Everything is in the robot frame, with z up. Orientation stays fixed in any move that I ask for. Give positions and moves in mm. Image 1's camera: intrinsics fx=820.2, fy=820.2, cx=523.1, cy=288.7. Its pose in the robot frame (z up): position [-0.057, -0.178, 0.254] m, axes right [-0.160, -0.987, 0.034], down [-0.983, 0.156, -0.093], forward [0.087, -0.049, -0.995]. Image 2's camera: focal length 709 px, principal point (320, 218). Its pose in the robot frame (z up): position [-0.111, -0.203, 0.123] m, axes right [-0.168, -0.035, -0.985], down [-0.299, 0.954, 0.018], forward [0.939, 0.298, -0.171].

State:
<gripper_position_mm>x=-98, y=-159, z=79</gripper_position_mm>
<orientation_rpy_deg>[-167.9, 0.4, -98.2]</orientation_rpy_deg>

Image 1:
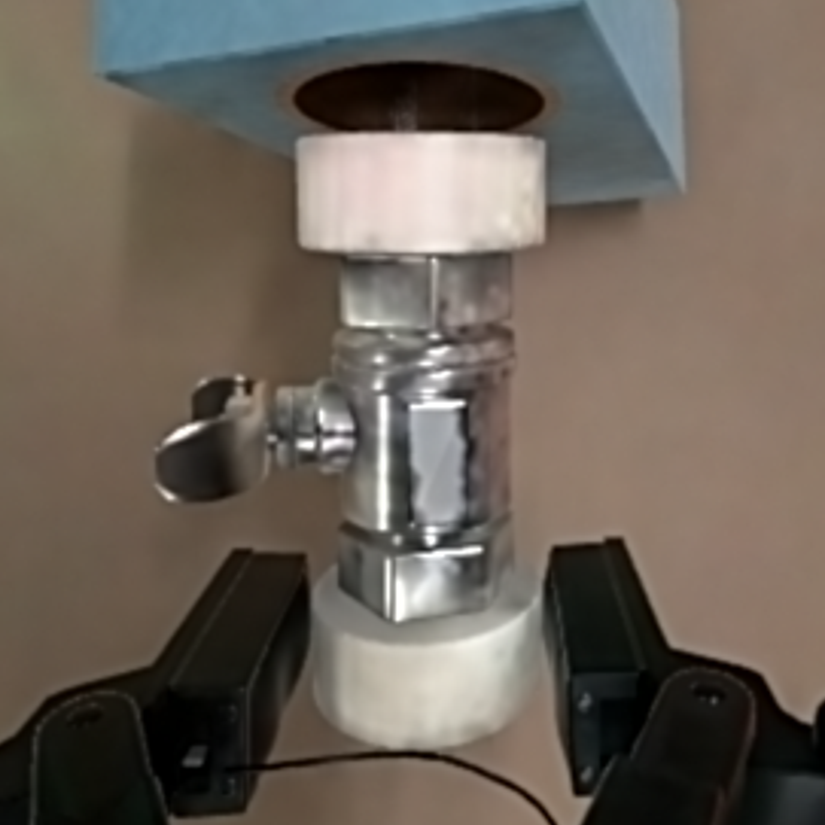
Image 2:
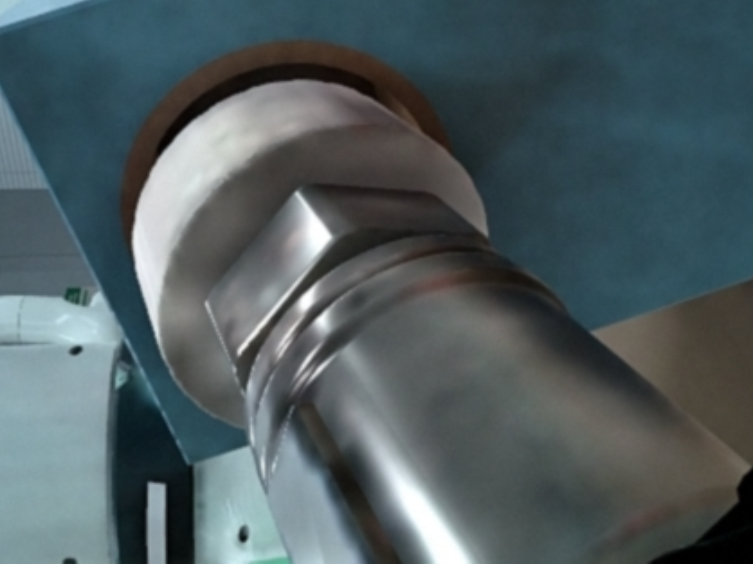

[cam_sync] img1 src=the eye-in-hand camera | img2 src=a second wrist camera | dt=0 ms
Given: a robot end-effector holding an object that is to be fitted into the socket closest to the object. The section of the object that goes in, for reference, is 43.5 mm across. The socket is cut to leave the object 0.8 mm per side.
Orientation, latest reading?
[-167.9, 0.4, -98.2]
